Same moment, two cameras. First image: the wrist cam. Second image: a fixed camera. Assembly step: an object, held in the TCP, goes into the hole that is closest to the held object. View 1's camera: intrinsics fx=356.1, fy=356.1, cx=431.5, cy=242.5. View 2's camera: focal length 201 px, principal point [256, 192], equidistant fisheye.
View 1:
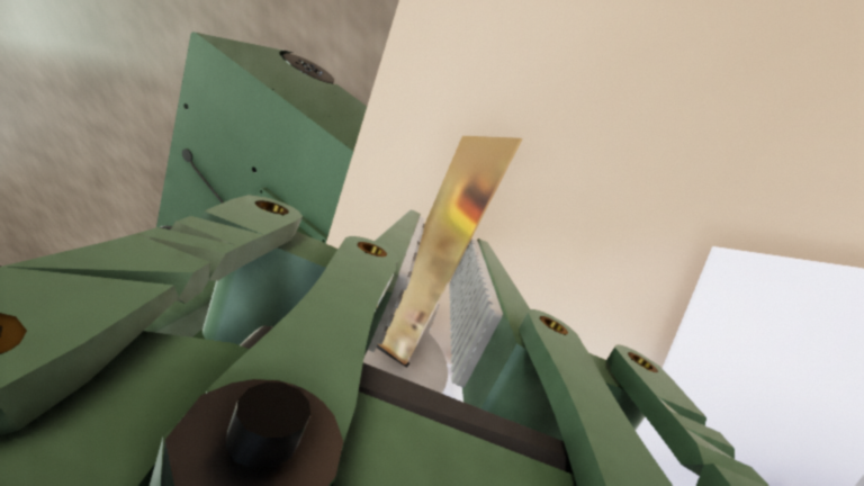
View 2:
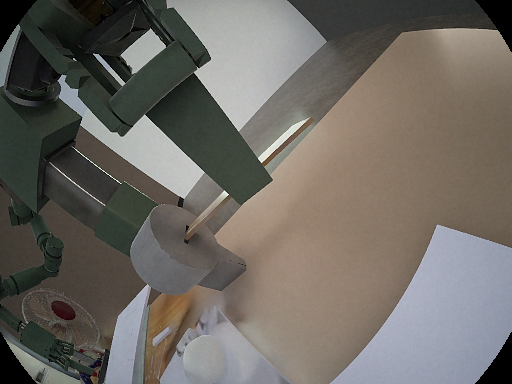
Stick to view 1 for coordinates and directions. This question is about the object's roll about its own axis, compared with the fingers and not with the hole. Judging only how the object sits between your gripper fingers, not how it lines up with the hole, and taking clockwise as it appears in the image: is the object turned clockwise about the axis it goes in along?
Yes

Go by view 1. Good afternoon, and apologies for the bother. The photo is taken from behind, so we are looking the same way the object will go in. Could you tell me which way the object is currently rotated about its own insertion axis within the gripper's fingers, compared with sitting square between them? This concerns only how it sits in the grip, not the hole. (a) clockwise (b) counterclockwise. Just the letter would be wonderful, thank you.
a

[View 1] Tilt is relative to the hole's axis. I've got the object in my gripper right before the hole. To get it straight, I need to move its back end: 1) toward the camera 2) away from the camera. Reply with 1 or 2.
1

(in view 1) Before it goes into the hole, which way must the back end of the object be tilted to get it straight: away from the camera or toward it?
The back end must be tilted 6° toward the camera.

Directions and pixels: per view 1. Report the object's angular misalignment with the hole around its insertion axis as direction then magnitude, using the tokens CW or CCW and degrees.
CW 11

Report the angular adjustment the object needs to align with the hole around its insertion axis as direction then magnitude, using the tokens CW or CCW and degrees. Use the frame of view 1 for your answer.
CCW 11
